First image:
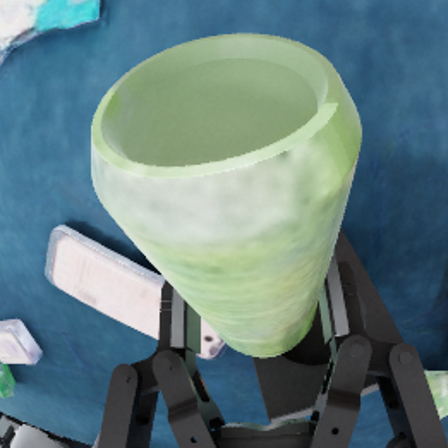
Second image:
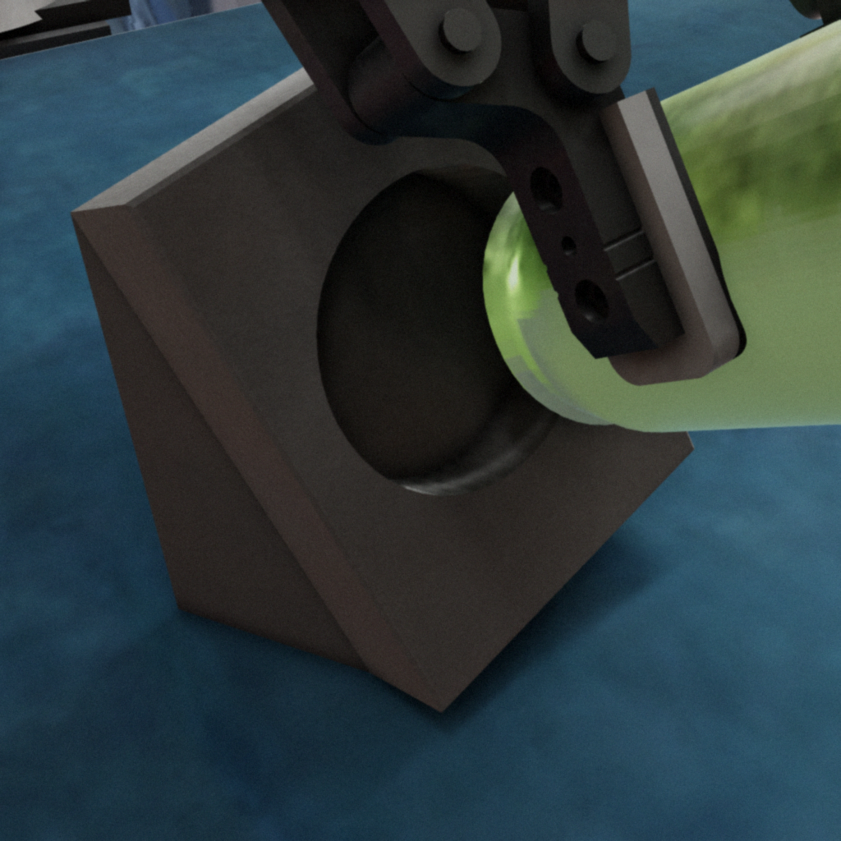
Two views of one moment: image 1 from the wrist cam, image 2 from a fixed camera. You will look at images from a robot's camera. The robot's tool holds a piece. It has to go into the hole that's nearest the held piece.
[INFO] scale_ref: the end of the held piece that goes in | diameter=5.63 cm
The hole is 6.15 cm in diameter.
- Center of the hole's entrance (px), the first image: (315, 316)
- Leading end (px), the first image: (264, 313)
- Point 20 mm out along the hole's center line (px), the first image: (314, 300)
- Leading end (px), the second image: (597, 290)
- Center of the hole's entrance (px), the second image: (460, 333)
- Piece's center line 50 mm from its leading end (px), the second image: (795, 245)
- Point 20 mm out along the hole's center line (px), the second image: (532, 338)
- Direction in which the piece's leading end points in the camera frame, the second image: [-0.46, 0.03, 0.89]
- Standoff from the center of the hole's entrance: 7 mm
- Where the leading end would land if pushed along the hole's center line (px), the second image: (571, 290)
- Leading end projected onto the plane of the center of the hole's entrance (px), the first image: (266, 318)
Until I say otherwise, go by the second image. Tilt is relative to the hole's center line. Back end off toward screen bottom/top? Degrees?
Toward screen top, 8.3°
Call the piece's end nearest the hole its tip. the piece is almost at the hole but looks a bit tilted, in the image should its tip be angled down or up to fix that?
its tip should be angled up.
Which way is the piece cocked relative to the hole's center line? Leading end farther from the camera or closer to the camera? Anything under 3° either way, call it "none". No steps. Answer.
Farther
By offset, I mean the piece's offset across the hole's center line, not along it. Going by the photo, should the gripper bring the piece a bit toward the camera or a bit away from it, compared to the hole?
A bit toward the camera, 28 mm.
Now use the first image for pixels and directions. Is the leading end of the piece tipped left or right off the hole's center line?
Left
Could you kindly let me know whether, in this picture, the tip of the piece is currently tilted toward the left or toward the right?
The tip is tilted toward the left.
